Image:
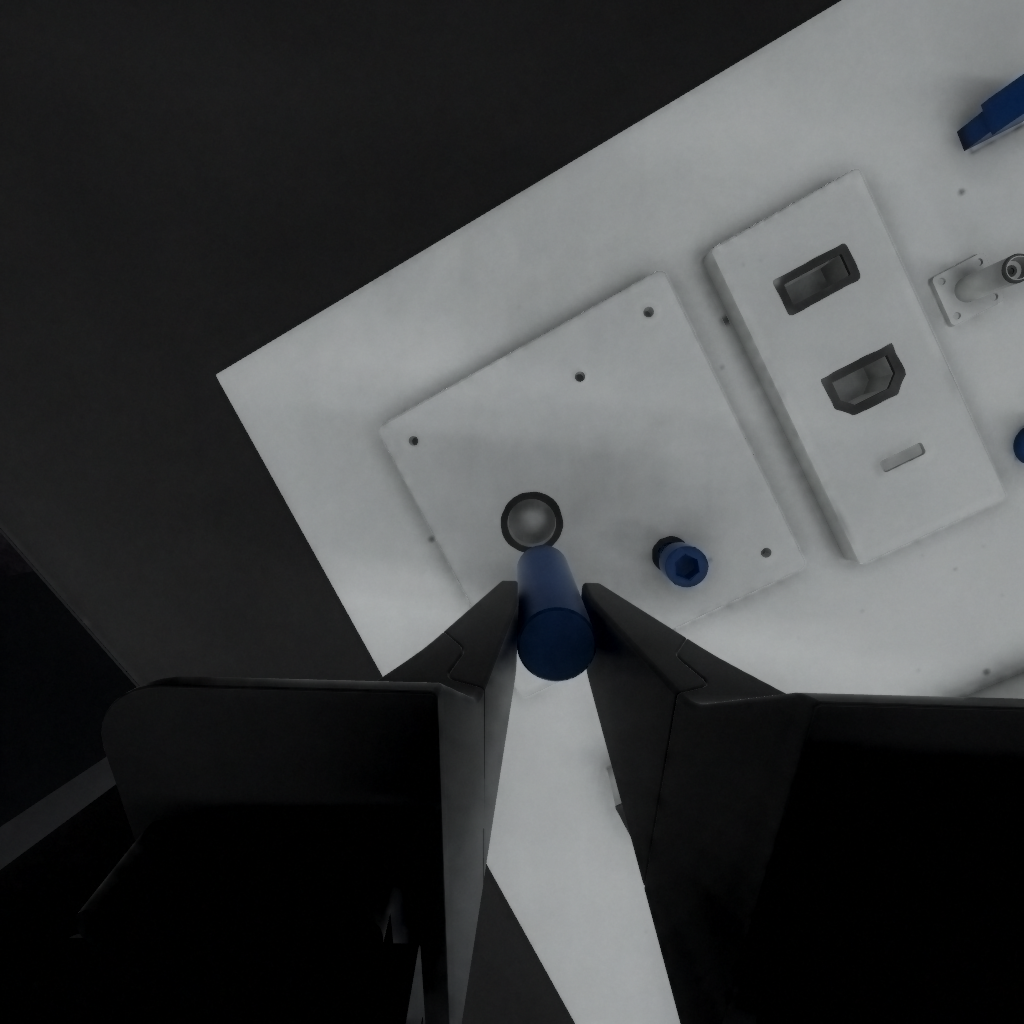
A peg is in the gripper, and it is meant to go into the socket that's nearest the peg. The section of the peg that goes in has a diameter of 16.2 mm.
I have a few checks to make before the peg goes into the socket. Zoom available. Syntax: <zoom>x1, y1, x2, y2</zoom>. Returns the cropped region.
<zoom>400, 470, 650, 720</zoom>
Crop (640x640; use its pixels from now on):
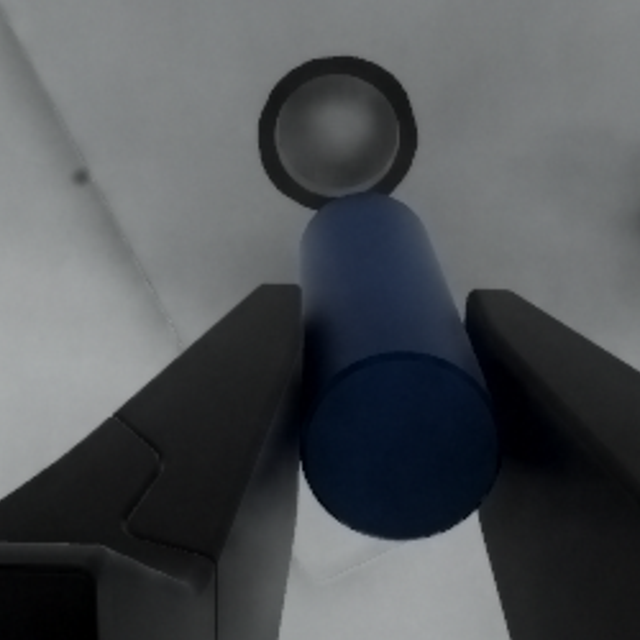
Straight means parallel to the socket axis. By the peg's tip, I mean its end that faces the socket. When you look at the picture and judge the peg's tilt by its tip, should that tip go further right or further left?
The tip should go further right.
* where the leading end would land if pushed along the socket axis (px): (364,224)
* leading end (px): (364,255)
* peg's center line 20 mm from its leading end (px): (376,313)
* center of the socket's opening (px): (336,136)
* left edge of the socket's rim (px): (274,135)
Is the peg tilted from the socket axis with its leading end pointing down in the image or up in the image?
up
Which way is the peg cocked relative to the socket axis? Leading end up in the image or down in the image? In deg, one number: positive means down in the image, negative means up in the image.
-5
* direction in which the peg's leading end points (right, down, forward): [0.01, -0.18, 0.98]
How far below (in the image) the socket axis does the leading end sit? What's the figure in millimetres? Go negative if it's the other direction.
12.3
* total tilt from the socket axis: 6 degrees
